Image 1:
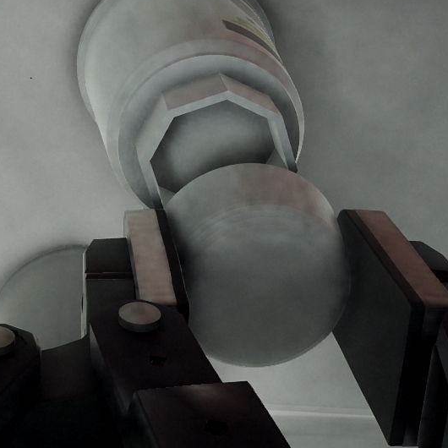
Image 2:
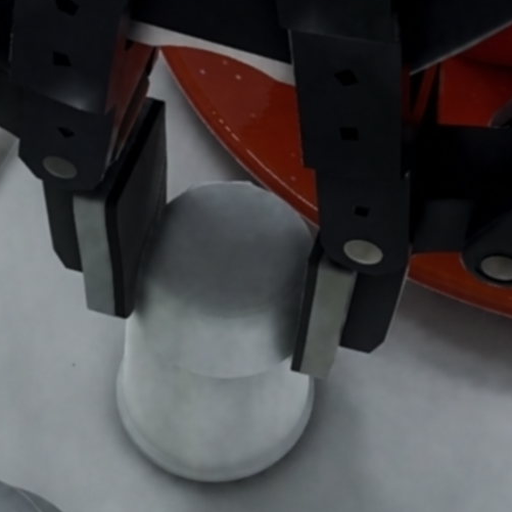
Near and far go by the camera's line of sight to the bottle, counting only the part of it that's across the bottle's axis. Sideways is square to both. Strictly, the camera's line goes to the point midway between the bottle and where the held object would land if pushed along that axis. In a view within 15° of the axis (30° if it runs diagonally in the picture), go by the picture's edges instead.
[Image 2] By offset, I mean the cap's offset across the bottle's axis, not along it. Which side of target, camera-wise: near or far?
Near.

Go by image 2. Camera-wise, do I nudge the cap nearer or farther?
farther

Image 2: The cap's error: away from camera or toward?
Toward the camera.

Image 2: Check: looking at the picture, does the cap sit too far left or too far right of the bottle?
Too far right
